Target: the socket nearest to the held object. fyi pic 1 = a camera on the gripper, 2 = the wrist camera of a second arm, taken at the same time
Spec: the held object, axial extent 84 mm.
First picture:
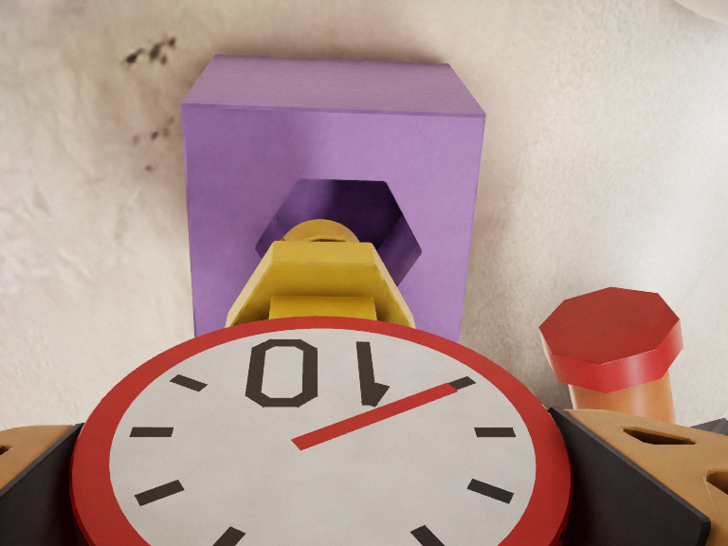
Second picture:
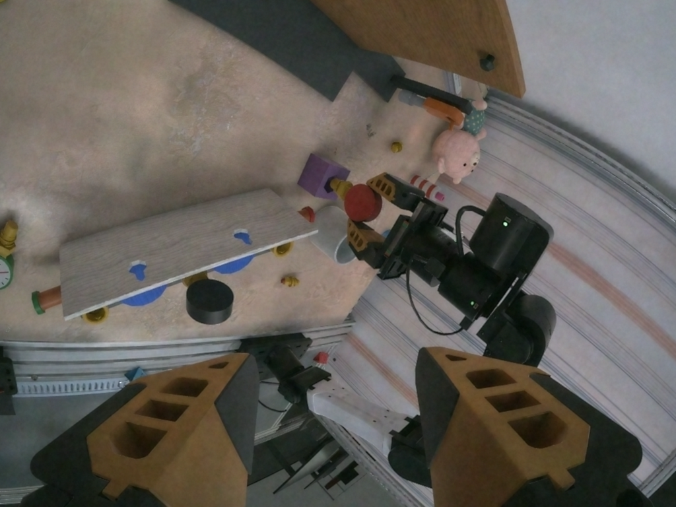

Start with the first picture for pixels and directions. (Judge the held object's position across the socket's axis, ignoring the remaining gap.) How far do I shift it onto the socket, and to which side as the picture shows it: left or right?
3.3 mm to the right
